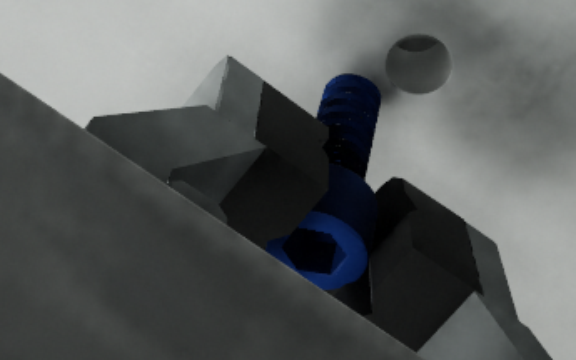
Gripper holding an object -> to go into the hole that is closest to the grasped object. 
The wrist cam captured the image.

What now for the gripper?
Swing the object's tail end 8.0° right and 11.0° closer to the camera, pivoting on its leading end. Shift the object 9.1 mm right and 3.3 mm closer to the camera. Then slide it straight in.
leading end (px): [352, 94]
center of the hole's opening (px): [419, 65]
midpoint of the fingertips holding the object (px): [321, 183]
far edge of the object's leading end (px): [354, 117]
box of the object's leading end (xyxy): [324, 71, 381, 117]
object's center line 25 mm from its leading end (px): [318, 233]
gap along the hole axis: 2.1 mm
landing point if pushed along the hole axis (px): [353, 87]
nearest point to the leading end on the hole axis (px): [419, 72]
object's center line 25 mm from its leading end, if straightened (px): [347, 199]
